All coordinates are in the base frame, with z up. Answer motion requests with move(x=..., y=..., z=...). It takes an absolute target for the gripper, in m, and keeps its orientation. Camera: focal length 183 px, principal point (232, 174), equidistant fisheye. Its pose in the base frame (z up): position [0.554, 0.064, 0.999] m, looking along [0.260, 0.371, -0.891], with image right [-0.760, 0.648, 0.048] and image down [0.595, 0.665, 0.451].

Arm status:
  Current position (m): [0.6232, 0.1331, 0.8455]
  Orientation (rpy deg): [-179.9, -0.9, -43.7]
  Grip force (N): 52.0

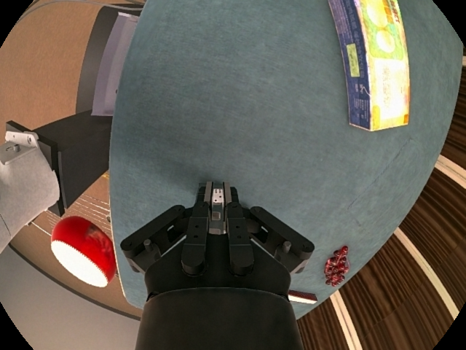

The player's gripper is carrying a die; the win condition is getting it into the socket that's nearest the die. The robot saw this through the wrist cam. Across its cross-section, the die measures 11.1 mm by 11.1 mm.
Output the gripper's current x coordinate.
0.6232 m
